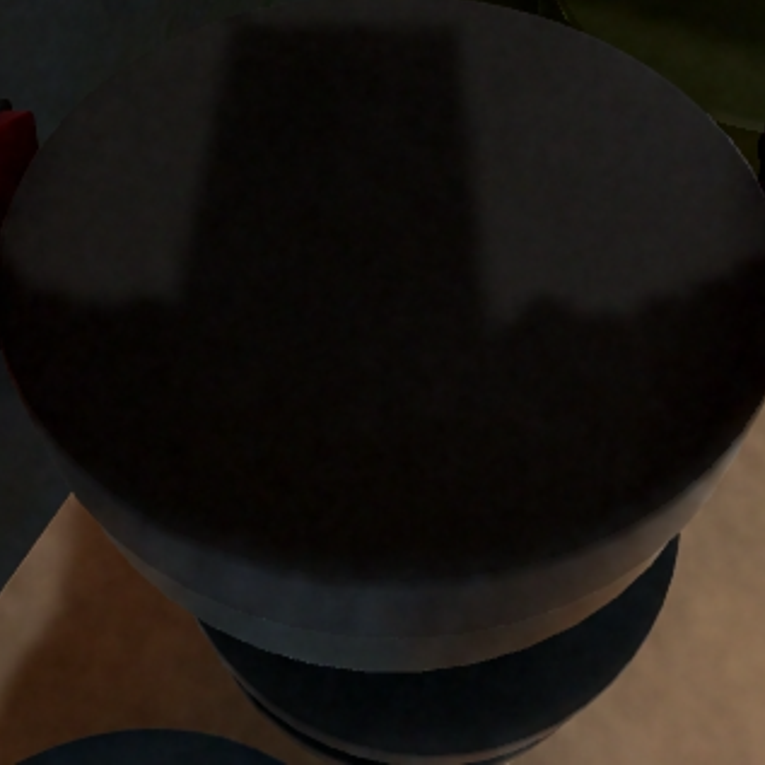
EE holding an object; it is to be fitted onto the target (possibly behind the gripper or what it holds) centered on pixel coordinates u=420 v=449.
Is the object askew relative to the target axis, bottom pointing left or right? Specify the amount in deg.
Right, 1 degree
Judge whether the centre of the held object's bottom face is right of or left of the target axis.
Left
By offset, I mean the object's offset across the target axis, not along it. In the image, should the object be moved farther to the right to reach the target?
Yes
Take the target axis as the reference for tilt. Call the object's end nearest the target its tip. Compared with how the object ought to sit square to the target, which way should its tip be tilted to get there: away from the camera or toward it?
Away from the camera
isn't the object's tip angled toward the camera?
yes
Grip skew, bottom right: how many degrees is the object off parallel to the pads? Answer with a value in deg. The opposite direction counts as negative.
-1
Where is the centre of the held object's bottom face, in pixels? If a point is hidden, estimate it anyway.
(384,337)
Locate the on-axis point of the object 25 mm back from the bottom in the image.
(387,189)
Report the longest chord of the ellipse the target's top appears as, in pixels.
529 px
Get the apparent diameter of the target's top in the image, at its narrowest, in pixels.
500 px
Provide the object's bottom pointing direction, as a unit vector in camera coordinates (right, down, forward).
[0.01, 0.72, 0.69]
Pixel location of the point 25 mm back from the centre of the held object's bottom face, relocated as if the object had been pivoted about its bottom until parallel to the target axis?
(390,215)
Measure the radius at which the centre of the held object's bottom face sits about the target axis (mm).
6 mm
